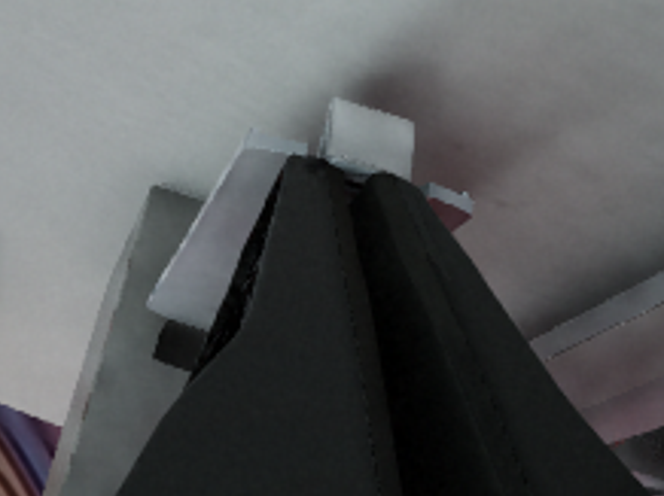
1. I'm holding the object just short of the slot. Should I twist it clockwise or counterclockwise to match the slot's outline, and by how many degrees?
Clockwise, 2.5 degrees.
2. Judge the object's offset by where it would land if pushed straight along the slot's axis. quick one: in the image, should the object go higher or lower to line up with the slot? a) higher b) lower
b
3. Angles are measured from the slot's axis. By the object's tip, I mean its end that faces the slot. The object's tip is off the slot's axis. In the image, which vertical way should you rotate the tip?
Down
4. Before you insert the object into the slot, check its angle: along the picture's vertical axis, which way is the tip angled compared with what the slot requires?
Up
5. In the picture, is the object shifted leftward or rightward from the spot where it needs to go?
It's shifted leftward.
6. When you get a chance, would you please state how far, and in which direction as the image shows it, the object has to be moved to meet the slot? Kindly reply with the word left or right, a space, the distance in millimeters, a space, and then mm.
right 5.7 mm
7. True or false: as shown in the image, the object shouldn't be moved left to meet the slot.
True
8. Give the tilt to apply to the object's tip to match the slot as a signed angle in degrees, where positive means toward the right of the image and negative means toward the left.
-1.9°
